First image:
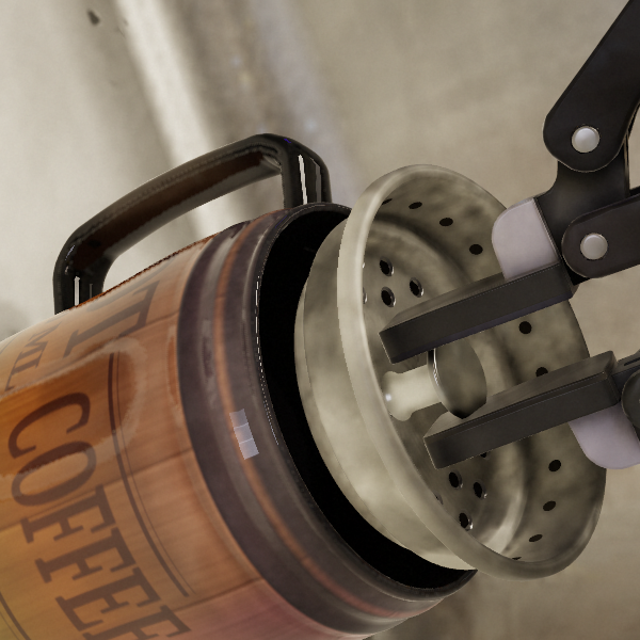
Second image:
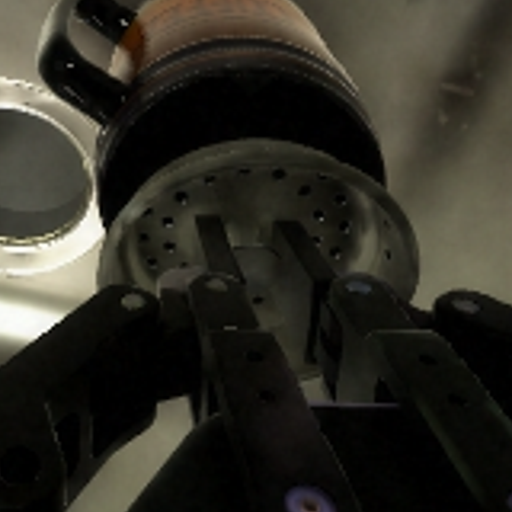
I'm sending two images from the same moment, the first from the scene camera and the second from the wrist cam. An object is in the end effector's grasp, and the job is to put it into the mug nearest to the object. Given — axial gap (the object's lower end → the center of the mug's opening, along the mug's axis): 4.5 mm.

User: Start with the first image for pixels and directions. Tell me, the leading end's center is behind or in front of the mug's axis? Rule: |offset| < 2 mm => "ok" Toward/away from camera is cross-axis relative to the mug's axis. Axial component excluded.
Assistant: in front
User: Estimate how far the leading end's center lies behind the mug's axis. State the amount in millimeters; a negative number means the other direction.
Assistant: -6.1
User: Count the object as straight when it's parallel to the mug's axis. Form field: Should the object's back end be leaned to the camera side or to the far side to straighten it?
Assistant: The back end should be leaned 4° to the far side.
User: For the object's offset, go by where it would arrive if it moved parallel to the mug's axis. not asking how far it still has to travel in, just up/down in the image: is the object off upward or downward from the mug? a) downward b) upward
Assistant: a
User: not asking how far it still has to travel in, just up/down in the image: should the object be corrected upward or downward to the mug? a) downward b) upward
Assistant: b
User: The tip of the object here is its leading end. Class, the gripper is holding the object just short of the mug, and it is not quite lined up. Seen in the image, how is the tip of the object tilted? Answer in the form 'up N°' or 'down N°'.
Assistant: up 2°
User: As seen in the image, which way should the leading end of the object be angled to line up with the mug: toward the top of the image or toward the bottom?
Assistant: bottom
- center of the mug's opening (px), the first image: [387, 392]
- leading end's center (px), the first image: [394, 398]
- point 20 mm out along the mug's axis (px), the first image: [469, 359]
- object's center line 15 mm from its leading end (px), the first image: [455, 376]
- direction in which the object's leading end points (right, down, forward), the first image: [-0.76, 0.32, 0.56]
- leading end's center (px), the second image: [241, 230]
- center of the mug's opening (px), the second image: [239, 203]
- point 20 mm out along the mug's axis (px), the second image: [248, 246]
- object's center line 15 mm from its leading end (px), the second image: [249, 266]
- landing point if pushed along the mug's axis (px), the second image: [240, 221]
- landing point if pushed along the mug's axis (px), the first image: [376, 405]
